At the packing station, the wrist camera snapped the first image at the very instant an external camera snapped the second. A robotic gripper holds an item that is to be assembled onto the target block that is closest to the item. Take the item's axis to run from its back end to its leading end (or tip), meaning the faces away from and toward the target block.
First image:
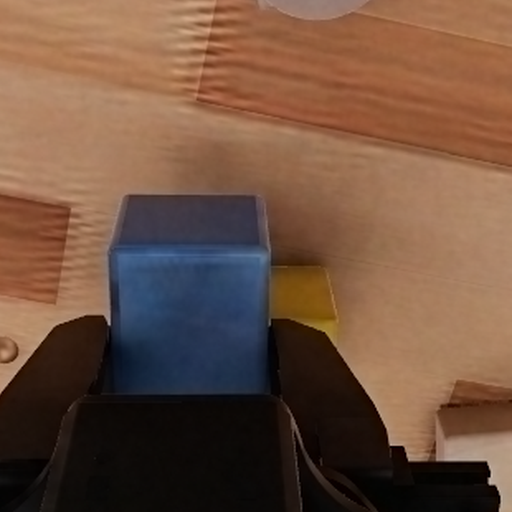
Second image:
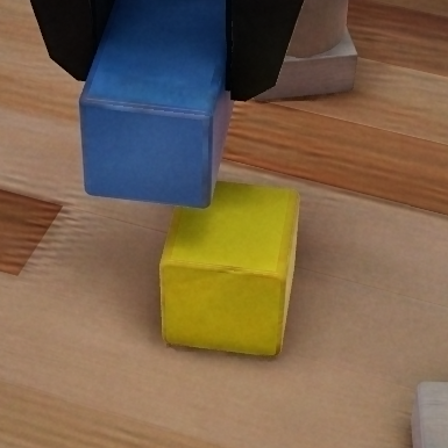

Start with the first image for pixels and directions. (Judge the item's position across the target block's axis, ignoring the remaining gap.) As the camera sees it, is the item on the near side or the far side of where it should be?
the near side
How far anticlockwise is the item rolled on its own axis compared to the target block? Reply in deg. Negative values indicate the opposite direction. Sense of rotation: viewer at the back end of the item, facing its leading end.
0.2
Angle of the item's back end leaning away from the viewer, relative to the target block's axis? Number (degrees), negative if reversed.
-0.3
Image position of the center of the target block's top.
(273, 375)
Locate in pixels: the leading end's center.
(193, 323)
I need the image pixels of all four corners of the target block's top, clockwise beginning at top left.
(211, 317), (338, 319), (330, 430), (210, 429)
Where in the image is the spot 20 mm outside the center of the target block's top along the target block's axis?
(276, 424)
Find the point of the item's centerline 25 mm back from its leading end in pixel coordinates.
(190, 384)
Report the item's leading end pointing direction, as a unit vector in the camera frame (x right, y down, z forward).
[-0.03, -0.42, 0.91]
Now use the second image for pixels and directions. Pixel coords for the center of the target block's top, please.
(231, 223)
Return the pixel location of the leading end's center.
(169, 120)
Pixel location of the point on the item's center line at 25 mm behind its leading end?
(169, 37)
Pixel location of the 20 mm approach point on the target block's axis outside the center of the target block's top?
(233, 160)
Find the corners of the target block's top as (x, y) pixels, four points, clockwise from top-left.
(182, 173), (300, 187), (285, 277), (159, 262)
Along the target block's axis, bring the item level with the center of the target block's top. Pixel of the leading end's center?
(170, 157)
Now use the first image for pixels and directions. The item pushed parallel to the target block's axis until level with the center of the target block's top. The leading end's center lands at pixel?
(194, 297)
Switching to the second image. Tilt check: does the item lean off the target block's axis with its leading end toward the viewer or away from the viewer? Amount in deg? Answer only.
Toward, 0.3°
